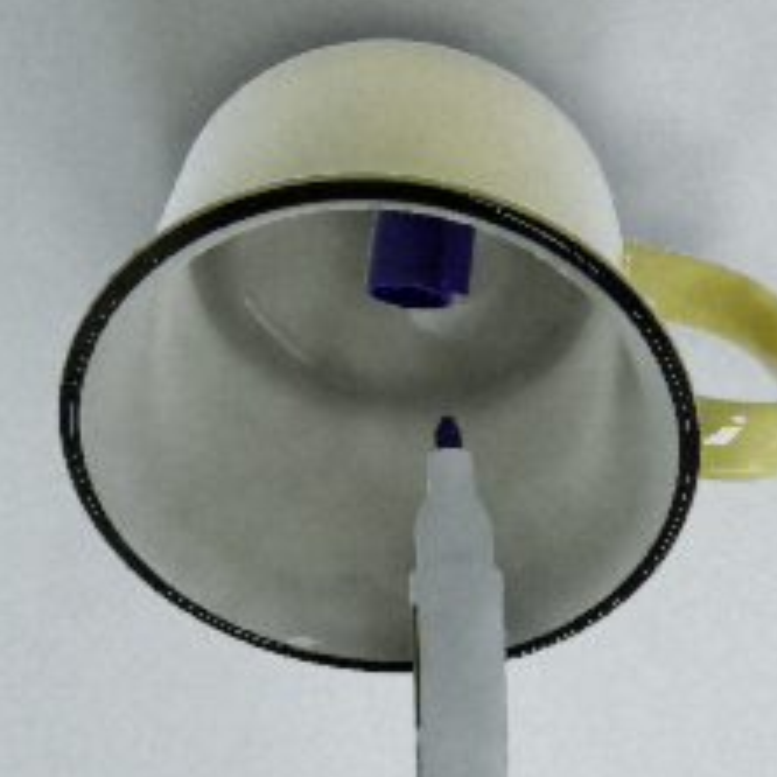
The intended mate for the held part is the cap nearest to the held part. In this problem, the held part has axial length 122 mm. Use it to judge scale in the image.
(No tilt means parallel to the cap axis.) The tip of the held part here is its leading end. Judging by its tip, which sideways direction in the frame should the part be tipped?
Right
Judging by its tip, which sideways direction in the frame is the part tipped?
Left
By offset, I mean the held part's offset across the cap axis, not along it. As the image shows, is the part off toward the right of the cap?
Yes
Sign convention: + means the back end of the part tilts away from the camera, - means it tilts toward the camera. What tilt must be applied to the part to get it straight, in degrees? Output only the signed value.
+14
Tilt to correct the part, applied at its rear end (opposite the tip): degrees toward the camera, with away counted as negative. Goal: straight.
-14°
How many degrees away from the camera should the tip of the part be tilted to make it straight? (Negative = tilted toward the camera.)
-14°
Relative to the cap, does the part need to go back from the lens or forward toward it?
Back from the lens, 5.3 mm.
